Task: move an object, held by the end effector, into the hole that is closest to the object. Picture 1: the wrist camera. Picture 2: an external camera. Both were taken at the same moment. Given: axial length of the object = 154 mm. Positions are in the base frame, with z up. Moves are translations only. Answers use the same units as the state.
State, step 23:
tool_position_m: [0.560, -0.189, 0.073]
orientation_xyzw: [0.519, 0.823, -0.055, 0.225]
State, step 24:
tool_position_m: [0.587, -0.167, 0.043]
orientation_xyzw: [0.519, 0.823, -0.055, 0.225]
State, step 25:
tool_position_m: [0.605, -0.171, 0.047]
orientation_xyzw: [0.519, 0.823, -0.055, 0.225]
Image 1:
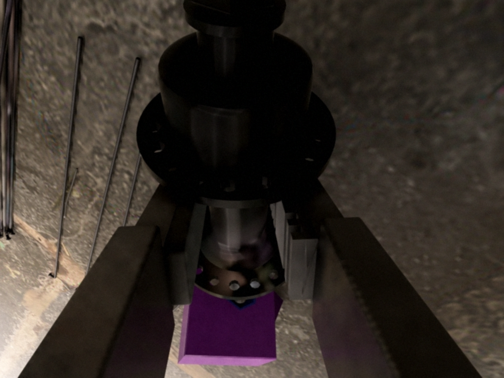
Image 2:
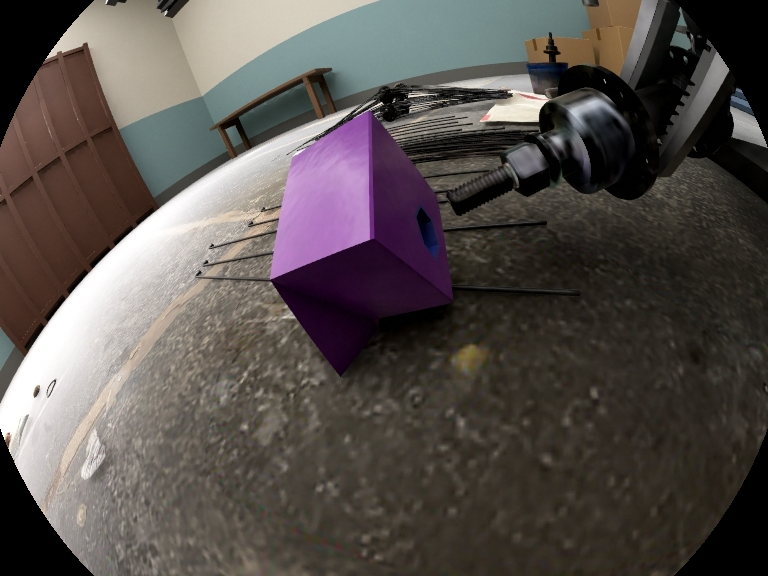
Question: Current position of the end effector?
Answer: [0.605, -0.171, 0.047]

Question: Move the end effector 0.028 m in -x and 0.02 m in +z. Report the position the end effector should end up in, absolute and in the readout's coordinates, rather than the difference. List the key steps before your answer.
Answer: Now at [0.605, -0.171, 0.047]
Move by [-0.028, 0.000, 0.020]
x: 0.605 - 0.028 = 0.577
y: -0.171 + 0.000 = -0.171
z: 0.047 + 0.020 = 0.067
Final answer: [0.577, -0.171, 0.067]
